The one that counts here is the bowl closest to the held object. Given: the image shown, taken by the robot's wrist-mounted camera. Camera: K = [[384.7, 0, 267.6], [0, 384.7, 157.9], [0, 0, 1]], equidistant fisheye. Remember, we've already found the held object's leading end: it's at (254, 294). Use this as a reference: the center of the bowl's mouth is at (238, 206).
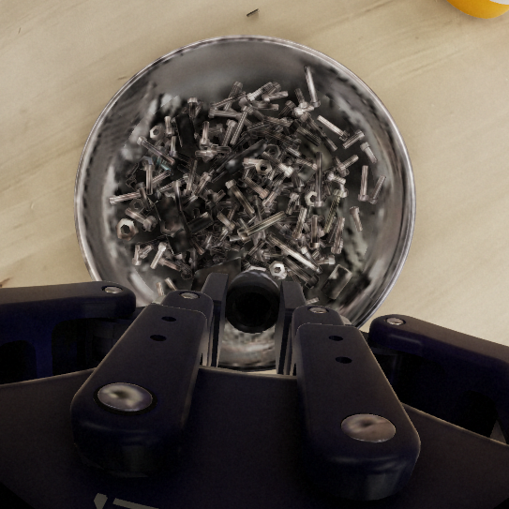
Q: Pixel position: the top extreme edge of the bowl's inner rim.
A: (240, 37)
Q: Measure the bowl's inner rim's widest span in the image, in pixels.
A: 331
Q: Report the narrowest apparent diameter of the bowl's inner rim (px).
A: 325
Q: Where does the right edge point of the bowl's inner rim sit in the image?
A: (410, 204)
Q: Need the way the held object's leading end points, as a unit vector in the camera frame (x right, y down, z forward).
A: [0.02, 0.02, 1.00]
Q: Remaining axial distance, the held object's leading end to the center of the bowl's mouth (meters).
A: Unclear when looking along the axis: probably 0.0000 to 0.0120 m. A look from the side would settle it.
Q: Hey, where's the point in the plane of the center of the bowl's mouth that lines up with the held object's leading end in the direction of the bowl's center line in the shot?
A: (255, 290)
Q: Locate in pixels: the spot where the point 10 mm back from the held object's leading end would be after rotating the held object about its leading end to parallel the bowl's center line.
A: (252, 301)
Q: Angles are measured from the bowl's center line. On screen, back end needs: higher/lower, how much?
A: Higher, 4°
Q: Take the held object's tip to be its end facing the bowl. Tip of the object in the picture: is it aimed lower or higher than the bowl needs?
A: higher
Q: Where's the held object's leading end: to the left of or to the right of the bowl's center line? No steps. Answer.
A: Right
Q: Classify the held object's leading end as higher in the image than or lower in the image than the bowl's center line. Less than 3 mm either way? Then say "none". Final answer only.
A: Lower
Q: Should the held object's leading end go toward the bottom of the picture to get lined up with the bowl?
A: No
